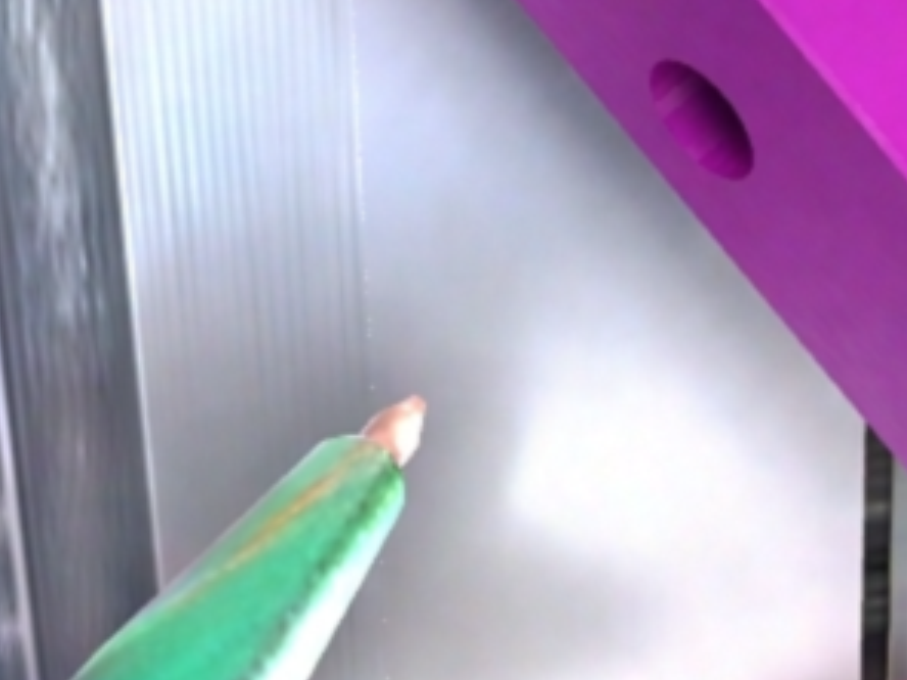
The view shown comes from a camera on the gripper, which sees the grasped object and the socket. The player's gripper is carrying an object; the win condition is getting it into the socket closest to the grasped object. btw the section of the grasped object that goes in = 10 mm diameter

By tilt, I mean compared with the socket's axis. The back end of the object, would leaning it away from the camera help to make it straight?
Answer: Yes
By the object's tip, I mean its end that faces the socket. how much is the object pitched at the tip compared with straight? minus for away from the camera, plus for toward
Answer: -21°
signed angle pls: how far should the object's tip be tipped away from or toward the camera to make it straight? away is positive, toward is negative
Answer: -21°
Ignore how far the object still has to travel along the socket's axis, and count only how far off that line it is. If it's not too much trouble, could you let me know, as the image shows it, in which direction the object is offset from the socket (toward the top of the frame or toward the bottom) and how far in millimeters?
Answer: Toward the bottom of the frame, 2.8 mm
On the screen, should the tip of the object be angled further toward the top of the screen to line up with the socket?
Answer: No
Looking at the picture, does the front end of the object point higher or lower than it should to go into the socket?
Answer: higher
